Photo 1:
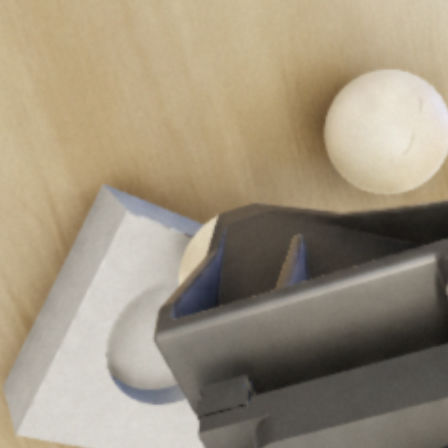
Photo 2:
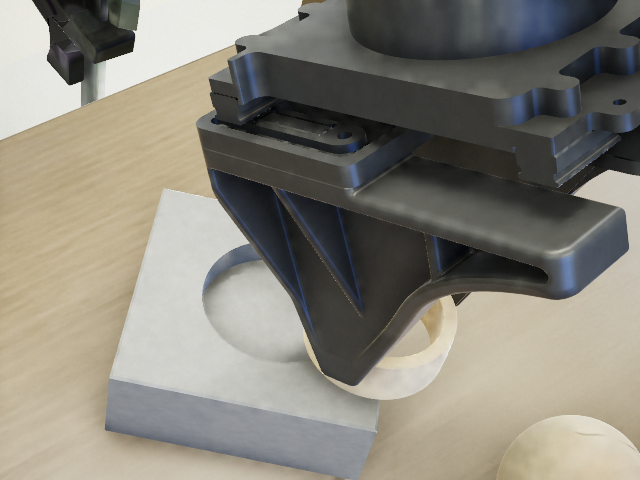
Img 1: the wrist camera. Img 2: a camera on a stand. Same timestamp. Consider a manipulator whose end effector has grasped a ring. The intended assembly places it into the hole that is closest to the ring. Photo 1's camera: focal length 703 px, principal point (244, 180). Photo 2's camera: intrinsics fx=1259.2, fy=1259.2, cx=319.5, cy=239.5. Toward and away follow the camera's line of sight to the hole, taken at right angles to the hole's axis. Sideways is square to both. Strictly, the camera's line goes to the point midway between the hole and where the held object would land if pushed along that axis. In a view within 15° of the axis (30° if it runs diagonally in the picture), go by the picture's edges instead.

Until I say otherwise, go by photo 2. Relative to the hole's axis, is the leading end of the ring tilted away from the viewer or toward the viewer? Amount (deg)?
toward, 1°
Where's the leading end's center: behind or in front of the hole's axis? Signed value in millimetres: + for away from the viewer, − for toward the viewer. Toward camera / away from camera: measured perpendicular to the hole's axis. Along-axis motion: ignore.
-4.9
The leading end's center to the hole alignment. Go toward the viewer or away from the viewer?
away
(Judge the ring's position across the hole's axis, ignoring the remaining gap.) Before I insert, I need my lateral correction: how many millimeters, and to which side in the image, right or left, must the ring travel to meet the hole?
29.2 mm, left
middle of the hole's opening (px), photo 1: (175, 342)
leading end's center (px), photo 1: (240, 269)
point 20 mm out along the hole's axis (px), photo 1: (200, 376)
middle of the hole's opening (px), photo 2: (277, 299)
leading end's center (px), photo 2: (373, 339)
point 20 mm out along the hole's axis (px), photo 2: (288, 255)
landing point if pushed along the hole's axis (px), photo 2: (372, 342)
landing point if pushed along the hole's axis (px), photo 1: (238, 267)
